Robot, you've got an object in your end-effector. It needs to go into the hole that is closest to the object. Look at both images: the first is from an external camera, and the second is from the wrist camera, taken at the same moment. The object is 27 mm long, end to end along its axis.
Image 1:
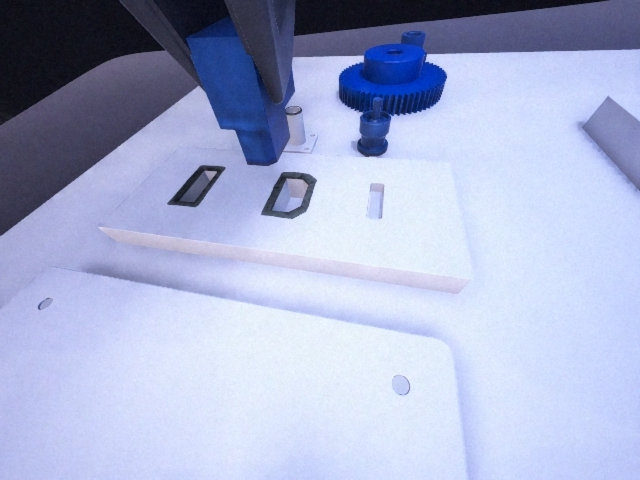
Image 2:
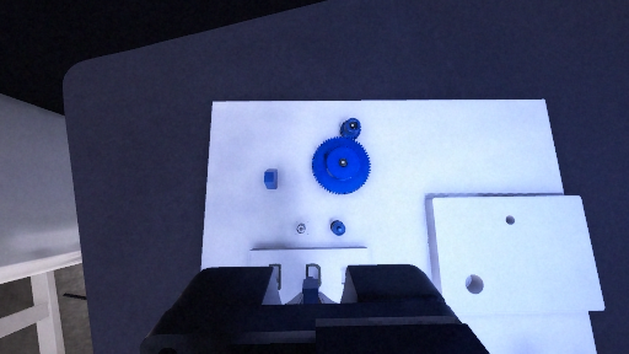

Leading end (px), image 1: [271, 148]
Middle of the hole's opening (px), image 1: [291, 193]
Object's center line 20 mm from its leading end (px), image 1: [249, 64]
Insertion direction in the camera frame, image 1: [0.07, 0.61, 0.79]
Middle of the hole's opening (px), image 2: [313, 276]
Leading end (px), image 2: [310, 286]
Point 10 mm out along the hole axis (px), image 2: [313, 280]
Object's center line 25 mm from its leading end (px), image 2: [310, 302]
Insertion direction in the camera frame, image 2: [-0.01, 0.14, 0.99]
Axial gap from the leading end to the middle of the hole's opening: 17.9 mm
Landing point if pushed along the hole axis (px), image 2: [310, 278]
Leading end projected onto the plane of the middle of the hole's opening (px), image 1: [283, 195]

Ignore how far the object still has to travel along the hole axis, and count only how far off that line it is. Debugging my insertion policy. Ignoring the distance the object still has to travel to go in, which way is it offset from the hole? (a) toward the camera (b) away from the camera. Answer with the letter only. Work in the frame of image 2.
b

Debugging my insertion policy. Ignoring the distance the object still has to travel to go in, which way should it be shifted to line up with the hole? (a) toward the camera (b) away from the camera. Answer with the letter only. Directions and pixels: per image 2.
a

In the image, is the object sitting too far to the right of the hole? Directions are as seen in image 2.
No

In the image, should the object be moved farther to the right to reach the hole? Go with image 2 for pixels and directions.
Yes

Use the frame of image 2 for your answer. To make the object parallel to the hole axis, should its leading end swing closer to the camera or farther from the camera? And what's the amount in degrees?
Farther, 1°

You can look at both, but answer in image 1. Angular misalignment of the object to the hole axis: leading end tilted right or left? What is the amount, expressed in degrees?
0°
